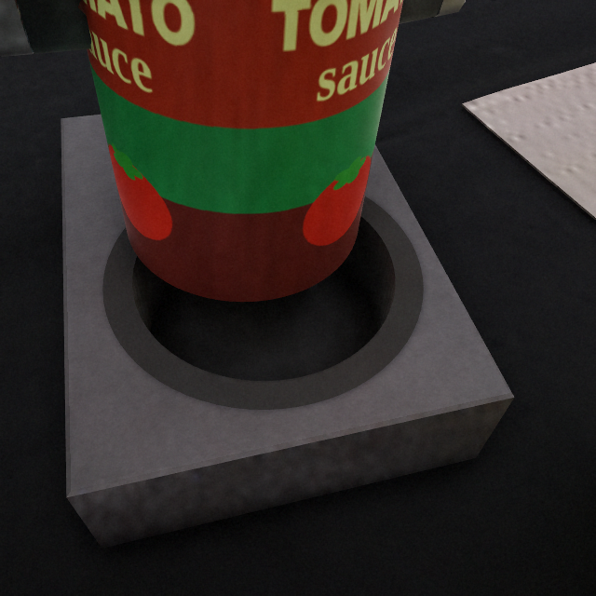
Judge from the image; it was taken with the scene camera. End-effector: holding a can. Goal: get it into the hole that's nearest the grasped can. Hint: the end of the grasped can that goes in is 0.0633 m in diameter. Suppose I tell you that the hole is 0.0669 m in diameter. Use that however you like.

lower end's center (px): (244, 214)
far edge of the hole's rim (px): (262, 184)
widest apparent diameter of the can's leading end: 232 px
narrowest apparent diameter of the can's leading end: 158 px
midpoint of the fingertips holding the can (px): (242, 16)
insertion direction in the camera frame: [-0.04, 0.63, 0.77]
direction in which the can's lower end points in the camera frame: [-0.06, 0.63, 0.77]
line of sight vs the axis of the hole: 42°
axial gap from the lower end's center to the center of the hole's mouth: 0.9 mm
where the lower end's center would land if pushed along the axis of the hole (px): (244, 216)
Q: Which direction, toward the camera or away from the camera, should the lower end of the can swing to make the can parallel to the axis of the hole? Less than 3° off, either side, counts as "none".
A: none
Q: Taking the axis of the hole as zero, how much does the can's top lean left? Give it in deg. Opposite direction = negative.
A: -1
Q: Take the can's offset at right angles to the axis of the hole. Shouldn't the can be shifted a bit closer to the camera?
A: Yes
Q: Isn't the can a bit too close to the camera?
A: No
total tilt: 1°
